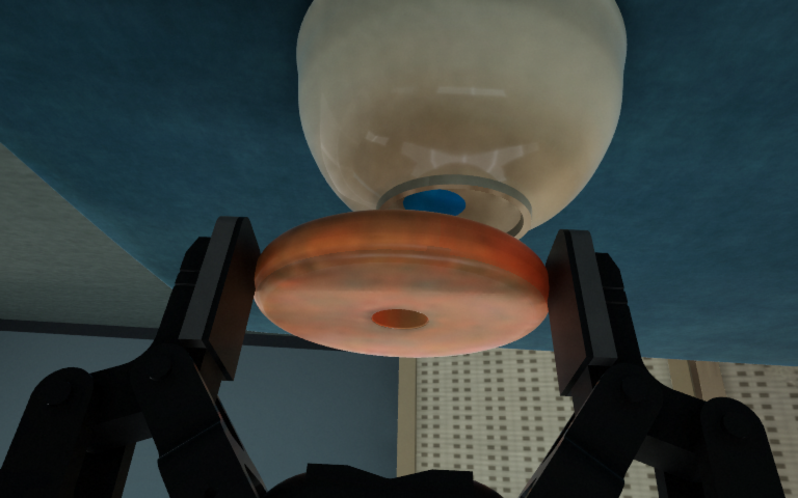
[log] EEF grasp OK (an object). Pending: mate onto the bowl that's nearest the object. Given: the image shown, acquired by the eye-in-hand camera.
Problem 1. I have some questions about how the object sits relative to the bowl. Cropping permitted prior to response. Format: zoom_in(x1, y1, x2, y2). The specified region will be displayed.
zoom_in(180, 0, 620, 440)
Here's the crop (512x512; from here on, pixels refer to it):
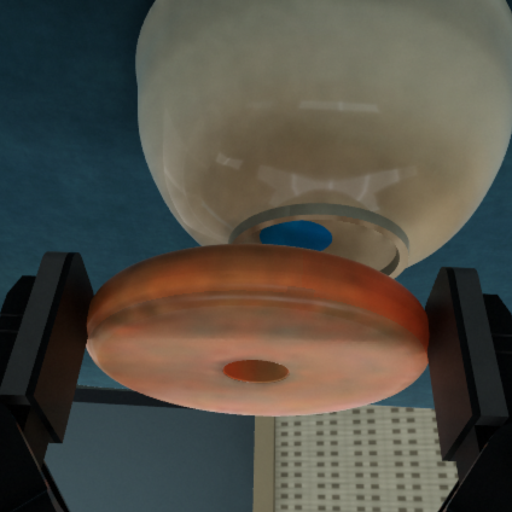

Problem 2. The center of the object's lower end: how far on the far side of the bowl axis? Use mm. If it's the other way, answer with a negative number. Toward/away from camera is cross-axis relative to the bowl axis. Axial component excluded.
-0.9

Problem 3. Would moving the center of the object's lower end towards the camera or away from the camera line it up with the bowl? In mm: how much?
Away, 0.9 mm

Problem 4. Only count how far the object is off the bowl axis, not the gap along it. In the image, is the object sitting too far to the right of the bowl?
No

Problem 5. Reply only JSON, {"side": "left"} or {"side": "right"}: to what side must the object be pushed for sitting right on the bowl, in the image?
{"side": "right"}

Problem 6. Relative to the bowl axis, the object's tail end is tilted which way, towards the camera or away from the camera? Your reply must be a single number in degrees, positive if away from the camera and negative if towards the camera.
-4

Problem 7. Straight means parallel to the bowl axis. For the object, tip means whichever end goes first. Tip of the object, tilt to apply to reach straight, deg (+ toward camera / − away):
4°

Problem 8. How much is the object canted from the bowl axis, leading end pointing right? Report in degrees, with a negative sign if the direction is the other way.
-1

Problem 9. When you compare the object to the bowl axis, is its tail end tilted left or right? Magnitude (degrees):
Right, 1°

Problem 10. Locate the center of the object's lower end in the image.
(258, 323)

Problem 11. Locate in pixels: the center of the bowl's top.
(317, 260)

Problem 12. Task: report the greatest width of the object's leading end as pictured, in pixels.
326 px

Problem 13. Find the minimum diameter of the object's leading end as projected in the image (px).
138 px

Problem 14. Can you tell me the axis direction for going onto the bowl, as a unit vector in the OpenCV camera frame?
[0.06, -0.91, 0.41]

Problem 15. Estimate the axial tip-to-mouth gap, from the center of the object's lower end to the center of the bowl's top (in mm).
20.1 mm

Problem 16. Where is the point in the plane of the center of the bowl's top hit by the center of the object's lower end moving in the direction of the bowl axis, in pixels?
(262, 257)

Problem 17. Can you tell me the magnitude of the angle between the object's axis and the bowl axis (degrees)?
4°
